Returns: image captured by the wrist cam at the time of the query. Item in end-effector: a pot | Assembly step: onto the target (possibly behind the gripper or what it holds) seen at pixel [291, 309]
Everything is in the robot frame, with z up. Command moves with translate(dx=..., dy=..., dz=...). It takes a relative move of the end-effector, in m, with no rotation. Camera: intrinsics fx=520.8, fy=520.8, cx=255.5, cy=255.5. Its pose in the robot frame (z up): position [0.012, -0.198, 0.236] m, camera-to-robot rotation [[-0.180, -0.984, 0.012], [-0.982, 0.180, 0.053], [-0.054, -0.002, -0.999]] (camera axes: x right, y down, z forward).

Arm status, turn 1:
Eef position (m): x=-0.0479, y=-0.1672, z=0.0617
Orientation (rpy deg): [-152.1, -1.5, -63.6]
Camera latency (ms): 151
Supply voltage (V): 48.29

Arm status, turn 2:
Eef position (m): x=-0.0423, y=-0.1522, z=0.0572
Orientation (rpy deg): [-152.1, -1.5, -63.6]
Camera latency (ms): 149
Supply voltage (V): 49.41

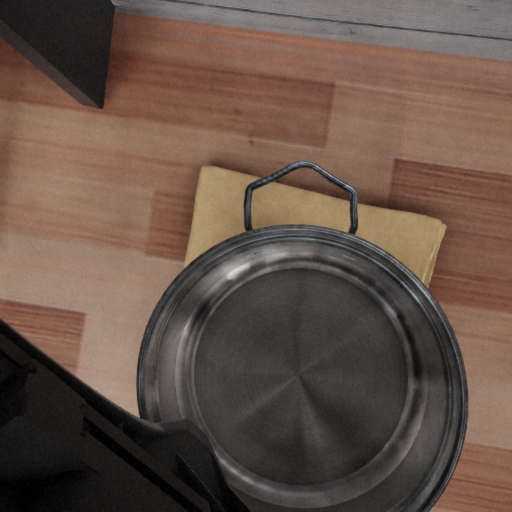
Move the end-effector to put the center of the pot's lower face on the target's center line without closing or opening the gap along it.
translate(dx=0.0188, dy=-0.0014, dz=0.0000)
